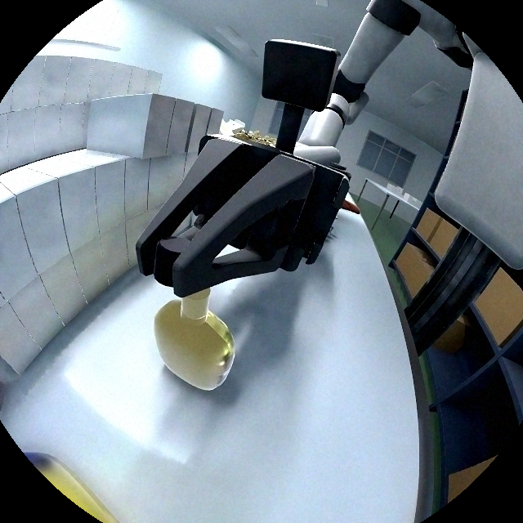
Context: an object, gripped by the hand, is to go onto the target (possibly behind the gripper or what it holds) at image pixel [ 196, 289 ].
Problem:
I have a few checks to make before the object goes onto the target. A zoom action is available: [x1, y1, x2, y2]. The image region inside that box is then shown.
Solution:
[110, 220, 240, 350]
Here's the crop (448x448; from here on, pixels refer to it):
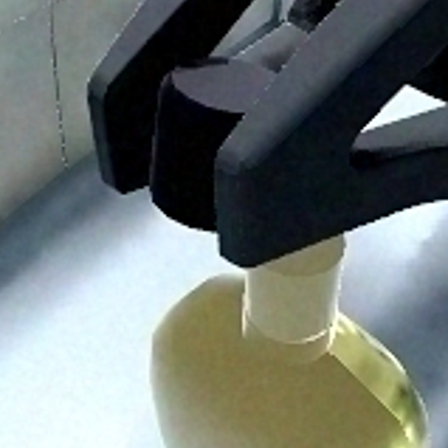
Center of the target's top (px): (295, 239)
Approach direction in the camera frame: [-0.27, 0.79, 0.55]
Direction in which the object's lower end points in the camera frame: [-0.33, 0.86, 0.39]
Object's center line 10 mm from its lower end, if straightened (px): (215, 123)
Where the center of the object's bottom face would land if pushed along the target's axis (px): (214, 219)
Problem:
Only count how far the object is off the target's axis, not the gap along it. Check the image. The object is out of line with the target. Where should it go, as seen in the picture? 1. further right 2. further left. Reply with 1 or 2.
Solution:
1
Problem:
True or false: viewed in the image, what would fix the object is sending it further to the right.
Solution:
True
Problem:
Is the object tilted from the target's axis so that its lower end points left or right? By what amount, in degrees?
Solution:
Left, 6°
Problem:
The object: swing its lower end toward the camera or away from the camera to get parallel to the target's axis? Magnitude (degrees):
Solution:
Away, 9°
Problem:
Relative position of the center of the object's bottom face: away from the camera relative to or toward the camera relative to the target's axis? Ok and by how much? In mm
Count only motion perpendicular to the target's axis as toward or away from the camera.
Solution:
Away, 2.6 mm
